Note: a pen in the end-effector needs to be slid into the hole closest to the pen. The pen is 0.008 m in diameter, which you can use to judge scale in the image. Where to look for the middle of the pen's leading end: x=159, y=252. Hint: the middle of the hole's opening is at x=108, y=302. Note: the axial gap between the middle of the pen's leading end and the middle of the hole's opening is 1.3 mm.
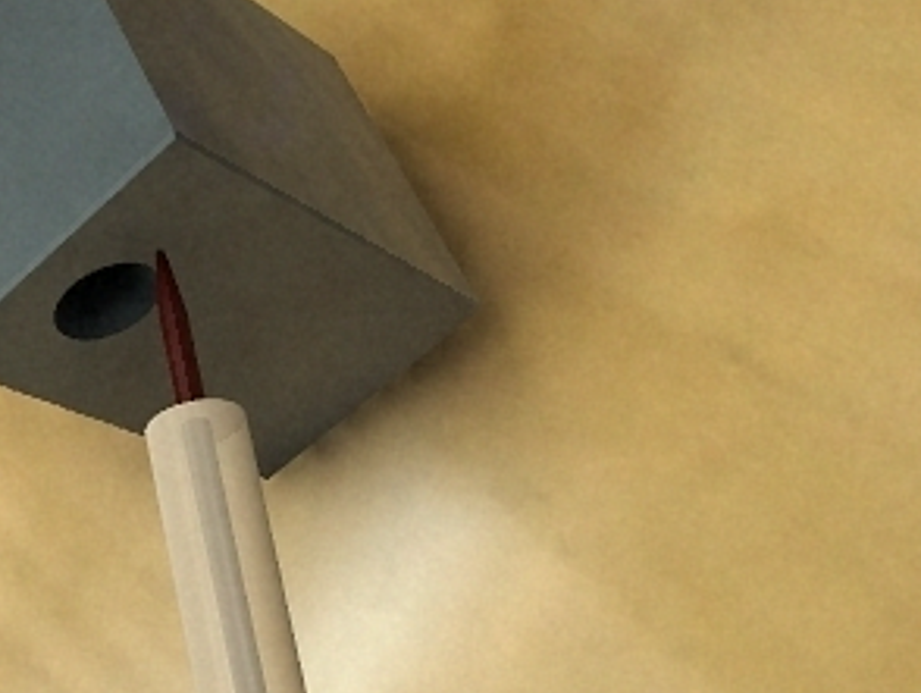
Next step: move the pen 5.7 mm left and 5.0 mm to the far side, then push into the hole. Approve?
Not yet. Swing the pen's back end 13° right and 3° to the near side, pivoting on its leading end. Then make that move, and guide it straight in.
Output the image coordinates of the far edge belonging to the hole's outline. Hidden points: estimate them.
x=123, y=331
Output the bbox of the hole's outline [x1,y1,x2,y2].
[53, 262, 161, 340]
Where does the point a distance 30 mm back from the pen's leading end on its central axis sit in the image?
x=228, y=587
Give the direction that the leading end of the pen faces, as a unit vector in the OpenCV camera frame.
[-0.19, -0.90, 0.39]
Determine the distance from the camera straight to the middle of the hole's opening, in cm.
16.5 cm
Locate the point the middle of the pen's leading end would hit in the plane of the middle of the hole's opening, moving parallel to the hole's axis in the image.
x=154, y=240
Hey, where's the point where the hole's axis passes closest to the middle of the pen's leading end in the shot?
x=113, y=314
